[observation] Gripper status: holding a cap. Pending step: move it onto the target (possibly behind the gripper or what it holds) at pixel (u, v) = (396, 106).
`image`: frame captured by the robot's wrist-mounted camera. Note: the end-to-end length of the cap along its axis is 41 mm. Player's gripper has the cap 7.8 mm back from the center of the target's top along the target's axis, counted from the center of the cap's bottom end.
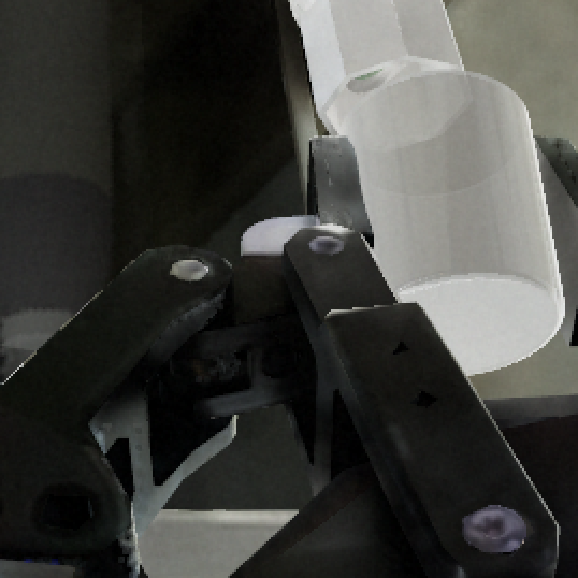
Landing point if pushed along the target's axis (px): (425, 105)
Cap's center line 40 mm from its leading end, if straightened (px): (485, 337)
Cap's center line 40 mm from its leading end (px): (462, 327)
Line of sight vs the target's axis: 55°
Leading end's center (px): (434, 138)

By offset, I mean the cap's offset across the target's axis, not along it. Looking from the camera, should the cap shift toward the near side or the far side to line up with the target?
Near side

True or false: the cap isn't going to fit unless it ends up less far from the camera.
True
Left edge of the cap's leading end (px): (340, 157)
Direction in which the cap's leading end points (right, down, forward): [-0.02, -0.74, 0.67]

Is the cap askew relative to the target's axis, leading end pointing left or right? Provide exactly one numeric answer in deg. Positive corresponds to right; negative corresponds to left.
+5

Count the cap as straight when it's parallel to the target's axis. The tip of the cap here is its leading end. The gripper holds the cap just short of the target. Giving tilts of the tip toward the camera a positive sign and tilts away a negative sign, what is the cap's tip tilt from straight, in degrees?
-8°

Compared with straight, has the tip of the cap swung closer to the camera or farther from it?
farther

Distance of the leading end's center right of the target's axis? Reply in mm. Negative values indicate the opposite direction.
+5.4

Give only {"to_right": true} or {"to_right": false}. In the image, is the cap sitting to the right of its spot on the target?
{"to_right": true}
